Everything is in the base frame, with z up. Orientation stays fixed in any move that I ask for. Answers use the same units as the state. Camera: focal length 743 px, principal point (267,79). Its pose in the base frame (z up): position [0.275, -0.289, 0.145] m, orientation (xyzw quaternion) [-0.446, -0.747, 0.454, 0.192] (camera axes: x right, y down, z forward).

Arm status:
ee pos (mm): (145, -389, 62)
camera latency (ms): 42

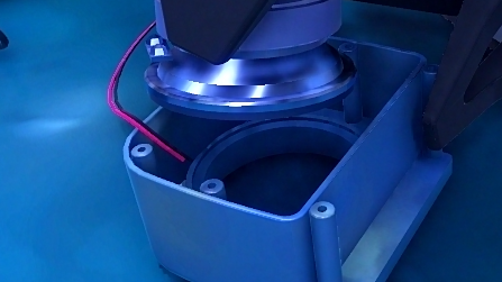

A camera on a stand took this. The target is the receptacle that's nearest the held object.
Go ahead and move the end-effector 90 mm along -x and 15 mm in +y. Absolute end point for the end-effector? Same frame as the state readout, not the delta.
(55, -374, 62)

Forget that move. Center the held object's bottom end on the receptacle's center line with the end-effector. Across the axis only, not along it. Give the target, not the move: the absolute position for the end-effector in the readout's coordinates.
(136, -390, 62)

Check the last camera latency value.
42 ms
